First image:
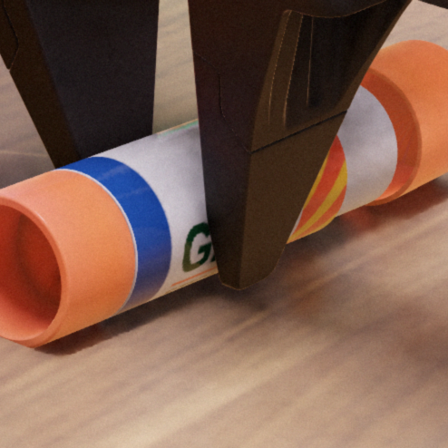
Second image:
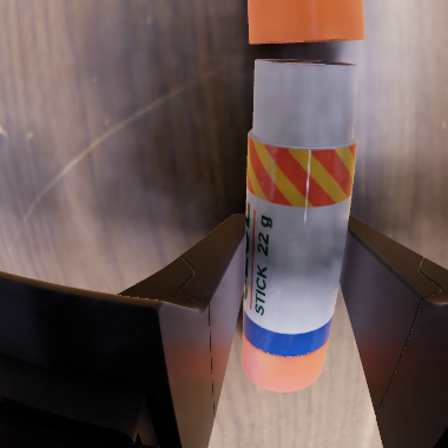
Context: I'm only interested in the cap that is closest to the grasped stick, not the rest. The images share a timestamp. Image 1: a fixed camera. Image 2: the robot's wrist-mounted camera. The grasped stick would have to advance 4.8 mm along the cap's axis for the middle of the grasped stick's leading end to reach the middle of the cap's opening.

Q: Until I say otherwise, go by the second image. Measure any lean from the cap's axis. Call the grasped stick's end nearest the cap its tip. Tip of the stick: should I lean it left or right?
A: Left.

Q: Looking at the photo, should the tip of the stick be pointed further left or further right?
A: It should be pointed further left.
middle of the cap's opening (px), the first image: (359, 135)
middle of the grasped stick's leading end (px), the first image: (344, 142)
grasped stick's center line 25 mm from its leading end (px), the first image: (264, 173)
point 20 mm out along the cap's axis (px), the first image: (303, 161)
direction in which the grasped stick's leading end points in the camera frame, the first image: [0.56, -0.27, 0.78]
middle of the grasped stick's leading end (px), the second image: (306, 61)
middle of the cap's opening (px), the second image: (307, 41)
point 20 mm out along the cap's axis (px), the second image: (310, 124)
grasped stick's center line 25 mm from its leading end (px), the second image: (301, 162)
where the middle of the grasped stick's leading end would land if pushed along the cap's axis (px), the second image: (305, 41)
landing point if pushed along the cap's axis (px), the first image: (357, 136)
